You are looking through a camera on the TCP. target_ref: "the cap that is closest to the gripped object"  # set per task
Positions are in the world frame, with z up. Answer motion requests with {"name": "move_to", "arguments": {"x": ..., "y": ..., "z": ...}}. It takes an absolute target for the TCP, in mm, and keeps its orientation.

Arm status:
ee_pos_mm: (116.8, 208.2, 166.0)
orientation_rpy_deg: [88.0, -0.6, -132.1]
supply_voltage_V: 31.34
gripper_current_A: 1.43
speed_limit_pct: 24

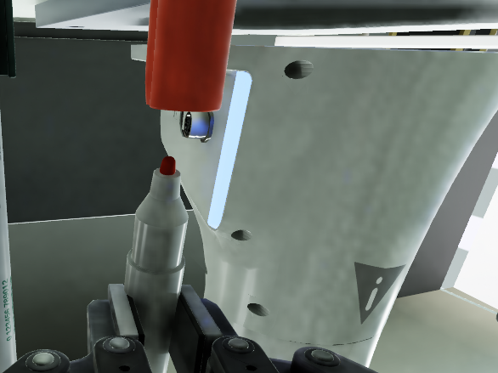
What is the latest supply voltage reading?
31.34 V

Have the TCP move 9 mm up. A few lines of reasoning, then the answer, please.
Now at (116.8, 208.2, 166.0)
Move by (0.0, 0.0, 9.0)
x: 116.8 + 0.0 = 116.8
y: 208.2 + 0.0 = 208.2
z: 166.0 + 9.0 = 175.0
Answer: {"name": "move_to", "arguments": {"x": 116.8, "y": 208.2, "z": 175.0}}
